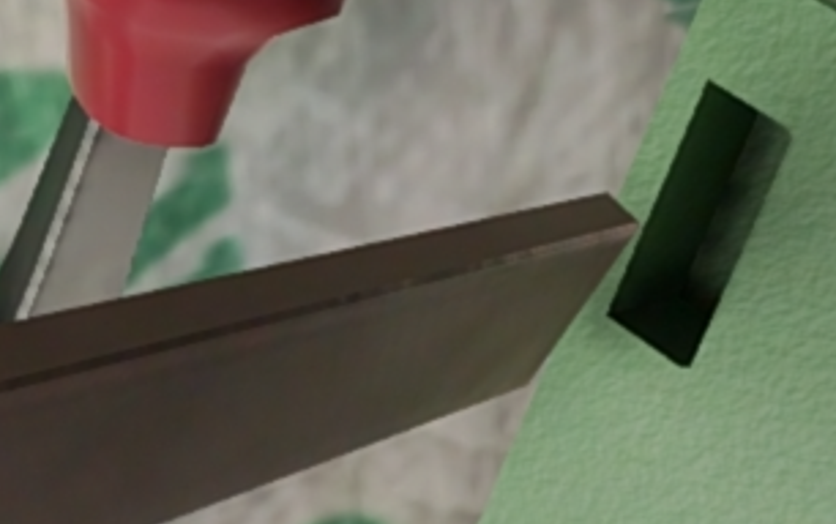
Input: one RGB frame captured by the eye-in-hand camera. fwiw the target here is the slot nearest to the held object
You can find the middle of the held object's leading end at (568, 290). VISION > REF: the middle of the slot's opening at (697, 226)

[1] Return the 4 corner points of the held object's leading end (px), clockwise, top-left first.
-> (608, 190), (645, 224), (527, 388), (493, 354)
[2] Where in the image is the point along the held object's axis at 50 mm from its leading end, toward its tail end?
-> (257, 385)
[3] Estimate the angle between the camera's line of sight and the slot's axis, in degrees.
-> 32°
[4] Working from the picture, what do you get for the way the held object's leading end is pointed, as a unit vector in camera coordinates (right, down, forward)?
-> [0.46, -0.01, 0.89]
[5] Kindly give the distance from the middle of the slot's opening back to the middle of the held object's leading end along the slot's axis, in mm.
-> 12 mm
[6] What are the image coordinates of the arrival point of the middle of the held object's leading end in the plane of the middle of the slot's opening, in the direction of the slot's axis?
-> (635, 274)
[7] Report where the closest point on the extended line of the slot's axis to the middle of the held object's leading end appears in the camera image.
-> (631, 240)
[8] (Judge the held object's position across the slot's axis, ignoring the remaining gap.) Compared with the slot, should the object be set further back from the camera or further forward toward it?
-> Further forward
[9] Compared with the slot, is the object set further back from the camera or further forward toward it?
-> Further back
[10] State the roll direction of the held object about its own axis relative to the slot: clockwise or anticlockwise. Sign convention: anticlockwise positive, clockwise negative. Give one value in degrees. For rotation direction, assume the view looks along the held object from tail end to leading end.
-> -11
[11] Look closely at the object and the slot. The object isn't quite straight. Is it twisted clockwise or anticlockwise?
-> clockwise
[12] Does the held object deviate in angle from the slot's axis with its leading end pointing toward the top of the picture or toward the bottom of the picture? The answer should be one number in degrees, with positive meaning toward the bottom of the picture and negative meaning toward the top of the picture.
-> -2
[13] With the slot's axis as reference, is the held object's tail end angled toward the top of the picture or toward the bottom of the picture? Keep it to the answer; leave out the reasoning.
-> down
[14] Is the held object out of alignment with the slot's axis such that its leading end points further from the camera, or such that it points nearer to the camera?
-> further
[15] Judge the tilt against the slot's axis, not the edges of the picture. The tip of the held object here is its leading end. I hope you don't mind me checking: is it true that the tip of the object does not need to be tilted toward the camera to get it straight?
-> No
